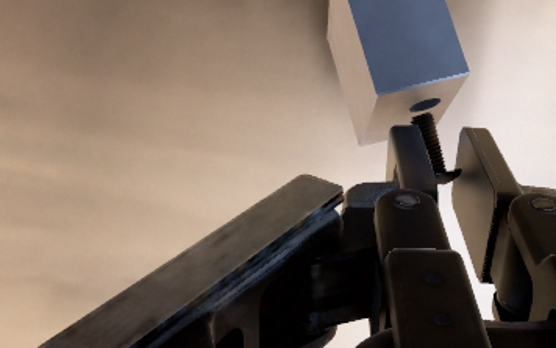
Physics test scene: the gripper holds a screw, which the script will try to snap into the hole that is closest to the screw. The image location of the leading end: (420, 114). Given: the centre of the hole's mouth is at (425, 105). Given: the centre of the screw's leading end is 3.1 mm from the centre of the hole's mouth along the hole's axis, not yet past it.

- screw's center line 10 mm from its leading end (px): (430, 152)
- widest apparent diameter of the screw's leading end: 25 px
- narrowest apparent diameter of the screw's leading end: 2 px
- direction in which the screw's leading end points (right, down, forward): [-0.23, -0.97, 0.01]
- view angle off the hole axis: 73°
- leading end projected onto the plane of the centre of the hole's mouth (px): (417, 103)
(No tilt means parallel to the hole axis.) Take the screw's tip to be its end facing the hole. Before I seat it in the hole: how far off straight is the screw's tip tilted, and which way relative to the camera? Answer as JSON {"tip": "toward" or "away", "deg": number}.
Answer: {"tip": "toward", "deg": 12}
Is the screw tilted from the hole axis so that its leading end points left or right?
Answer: right
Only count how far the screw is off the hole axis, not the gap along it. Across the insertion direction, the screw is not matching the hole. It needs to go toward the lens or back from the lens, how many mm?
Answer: Back from the lens, 4.0 mm.
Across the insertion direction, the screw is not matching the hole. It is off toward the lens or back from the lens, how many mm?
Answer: Toward the lens, 4.0 mm.
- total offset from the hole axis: 4.4 mm
